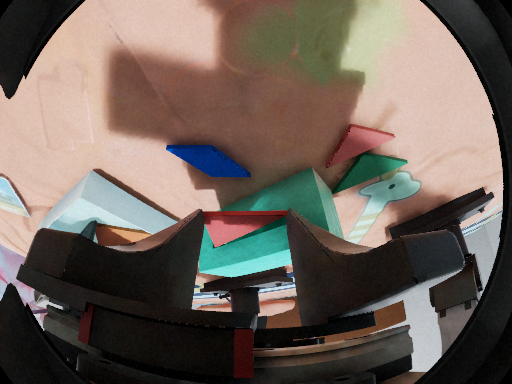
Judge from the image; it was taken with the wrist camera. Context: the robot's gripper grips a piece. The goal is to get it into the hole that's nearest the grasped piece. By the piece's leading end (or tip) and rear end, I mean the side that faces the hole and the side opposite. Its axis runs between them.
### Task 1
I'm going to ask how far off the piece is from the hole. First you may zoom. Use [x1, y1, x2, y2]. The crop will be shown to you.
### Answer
[200, 150, 350, 300]
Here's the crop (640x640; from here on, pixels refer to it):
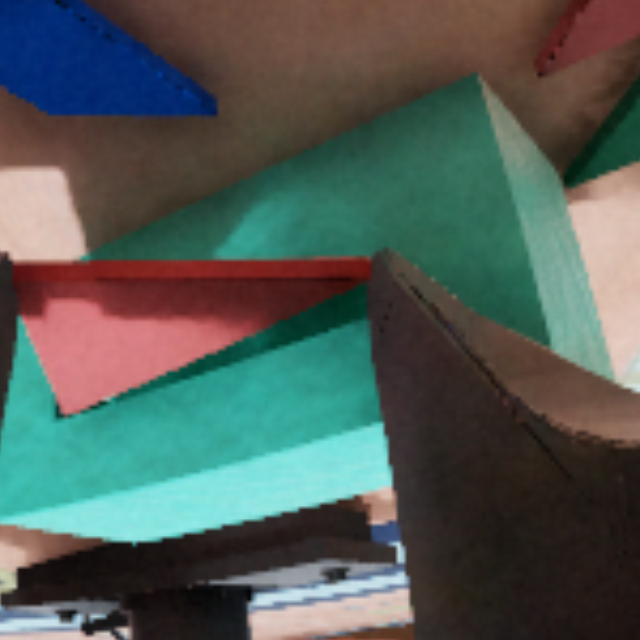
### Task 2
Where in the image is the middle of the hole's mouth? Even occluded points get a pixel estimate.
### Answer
(207, 352)
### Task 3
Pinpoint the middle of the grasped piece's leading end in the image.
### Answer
(196, 350)
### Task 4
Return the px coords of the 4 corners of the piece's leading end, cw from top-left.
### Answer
(69, 399), (369, 258), (372, 280), (67, 416)
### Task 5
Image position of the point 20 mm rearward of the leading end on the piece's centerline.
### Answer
(115, 317)
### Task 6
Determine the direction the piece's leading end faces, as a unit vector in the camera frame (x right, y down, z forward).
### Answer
[0.70, 0.41, 0.58]
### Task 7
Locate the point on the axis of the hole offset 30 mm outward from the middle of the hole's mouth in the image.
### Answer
(102, 311)
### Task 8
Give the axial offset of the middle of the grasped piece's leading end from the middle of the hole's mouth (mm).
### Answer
6.8 mm
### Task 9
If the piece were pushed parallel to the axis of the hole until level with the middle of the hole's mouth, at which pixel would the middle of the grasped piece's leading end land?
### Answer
(218, 358)
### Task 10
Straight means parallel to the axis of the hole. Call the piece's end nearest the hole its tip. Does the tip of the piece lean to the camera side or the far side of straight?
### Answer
It leans to the camera side, by 10.4°.
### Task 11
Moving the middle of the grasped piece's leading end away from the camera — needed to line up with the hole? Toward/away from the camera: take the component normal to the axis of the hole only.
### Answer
Yes
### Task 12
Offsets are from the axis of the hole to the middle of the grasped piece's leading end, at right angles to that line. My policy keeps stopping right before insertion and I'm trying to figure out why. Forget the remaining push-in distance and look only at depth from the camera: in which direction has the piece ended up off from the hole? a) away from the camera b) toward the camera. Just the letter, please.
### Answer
b
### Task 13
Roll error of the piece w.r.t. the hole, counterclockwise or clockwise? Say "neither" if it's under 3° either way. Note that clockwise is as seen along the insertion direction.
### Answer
neither
